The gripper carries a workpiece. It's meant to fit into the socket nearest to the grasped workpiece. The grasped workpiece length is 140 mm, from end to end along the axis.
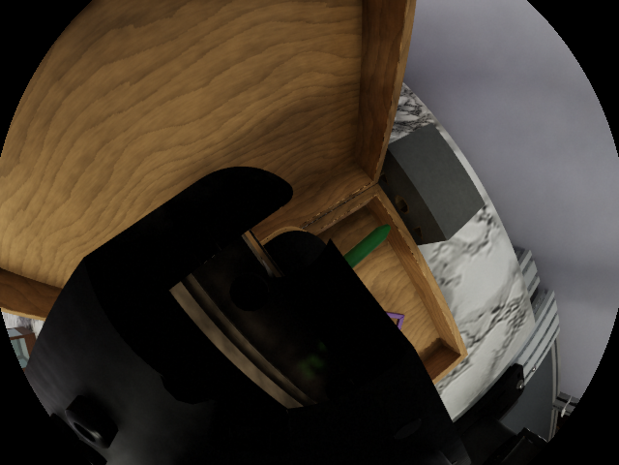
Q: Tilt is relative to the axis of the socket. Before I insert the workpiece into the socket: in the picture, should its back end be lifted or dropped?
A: Lifted
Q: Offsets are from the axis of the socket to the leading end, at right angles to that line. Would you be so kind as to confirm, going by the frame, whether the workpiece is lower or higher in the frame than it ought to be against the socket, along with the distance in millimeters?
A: Lower, 6 mm
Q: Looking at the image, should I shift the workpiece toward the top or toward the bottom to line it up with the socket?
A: Shift it toward the top of the image.
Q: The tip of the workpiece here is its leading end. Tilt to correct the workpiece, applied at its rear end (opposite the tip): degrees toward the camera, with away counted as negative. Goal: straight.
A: -7.9°
